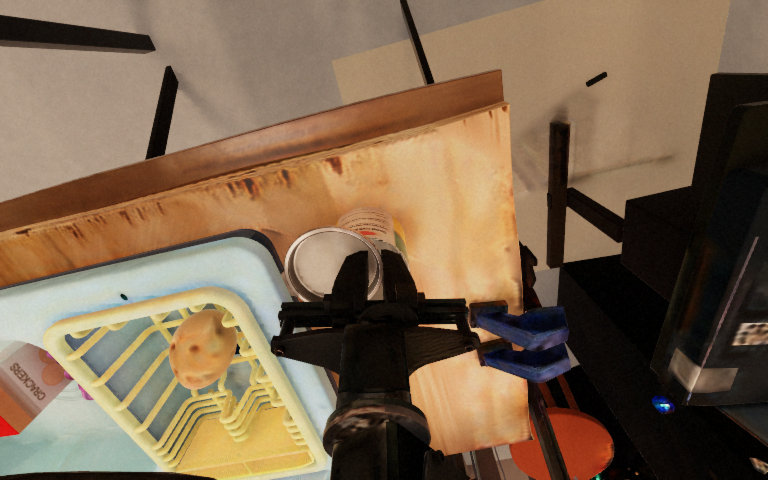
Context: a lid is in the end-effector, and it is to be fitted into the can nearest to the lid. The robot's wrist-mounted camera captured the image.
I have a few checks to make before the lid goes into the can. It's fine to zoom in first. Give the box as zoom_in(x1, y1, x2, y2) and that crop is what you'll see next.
zoom_in(220, 80, 460, 320)
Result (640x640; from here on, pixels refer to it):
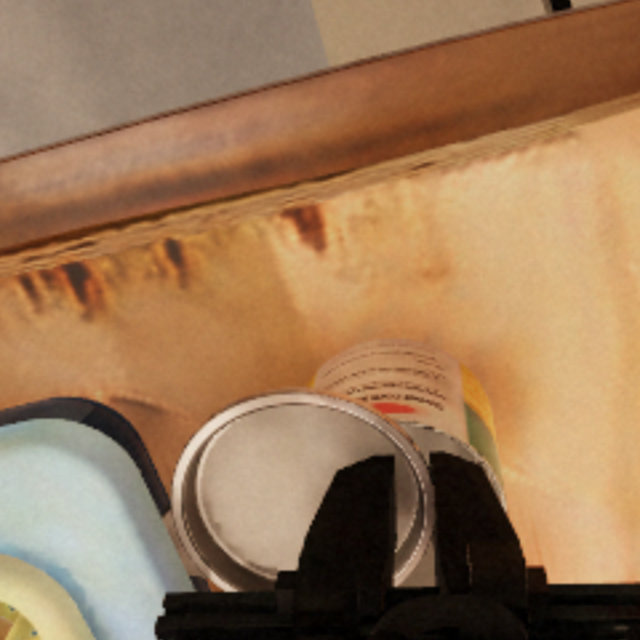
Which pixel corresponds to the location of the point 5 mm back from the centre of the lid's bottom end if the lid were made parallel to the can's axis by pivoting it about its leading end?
(305, 503)
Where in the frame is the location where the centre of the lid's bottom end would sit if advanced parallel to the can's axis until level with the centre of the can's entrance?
(310, 482)
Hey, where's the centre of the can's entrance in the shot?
(390, 524)
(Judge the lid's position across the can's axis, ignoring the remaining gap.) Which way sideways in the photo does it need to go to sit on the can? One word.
right
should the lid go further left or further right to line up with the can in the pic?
further right
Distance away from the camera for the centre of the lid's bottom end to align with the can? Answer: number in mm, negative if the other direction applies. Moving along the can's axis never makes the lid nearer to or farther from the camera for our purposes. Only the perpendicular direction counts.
+9.3
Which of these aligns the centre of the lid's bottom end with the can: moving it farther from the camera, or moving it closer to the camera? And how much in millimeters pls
Farther, 9.3 mm
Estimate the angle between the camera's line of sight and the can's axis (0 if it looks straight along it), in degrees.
33°
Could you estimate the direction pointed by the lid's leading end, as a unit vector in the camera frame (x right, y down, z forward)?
[-0.02, -0.44, 0.90]
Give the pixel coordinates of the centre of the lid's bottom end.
(308, 492)
